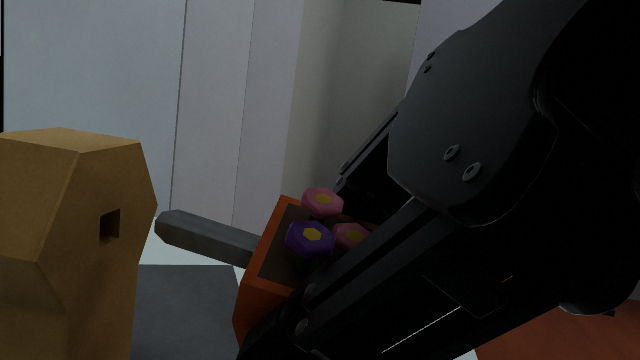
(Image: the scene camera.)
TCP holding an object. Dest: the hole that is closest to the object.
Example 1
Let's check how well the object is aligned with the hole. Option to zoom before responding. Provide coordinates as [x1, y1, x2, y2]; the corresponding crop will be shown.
[60, 120, 270, 330]
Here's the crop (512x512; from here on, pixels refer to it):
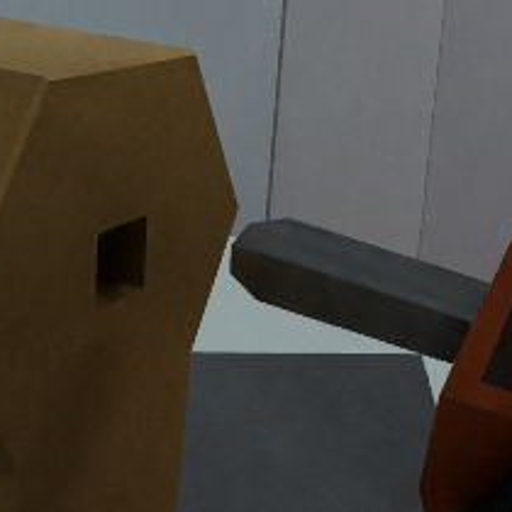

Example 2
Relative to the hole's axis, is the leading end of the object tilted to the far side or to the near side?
near side

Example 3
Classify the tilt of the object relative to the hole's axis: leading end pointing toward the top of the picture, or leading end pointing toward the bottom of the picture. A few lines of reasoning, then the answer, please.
Leading end at [238, 247]
30 mm back along its center line: [499, 332]
If it were straight, that would be at [503, 298]
The difference has a component of 34.2 px toward the bottom of the picture
At about 9.49 px/mm, that's 34.2 / 9.49 = 3.6 mm
Its tail end leans asin(3.6 / 30) = 7° that way, so its leading end points toward the top of the picture
=> up

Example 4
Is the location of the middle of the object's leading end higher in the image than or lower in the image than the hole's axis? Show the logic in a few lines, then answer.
Leading end at [238, 247], hole at [121, 262]
Gap along the axis ≈ 10.2 mm
Pushed straight in, it lands at [151, 231]
Its miss has a component of 36.2 px toward the top of the picture
Scale that way ≈ 9.44 px/mm
Offset = 36.2 / 9.44 = 3.8 mm
=> higher

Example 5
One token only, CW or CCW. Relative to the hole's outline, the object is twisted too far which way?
CCW

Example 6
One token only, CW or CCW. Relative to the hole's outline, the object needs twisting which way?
CW

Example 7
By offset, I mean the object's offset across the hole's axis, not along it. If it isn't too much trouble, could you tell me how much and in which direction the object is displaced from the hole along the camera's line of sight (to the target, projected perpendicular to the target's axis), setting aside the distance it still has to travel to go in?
4.1 mm away from the camera
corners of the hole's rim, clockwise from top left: [98, 234], [147, 214], [143, 287], [94, 312]
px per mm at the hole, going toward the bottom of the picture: 9.7
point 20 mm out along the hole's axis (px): [299, 296]
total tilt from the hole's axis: 10 degrees
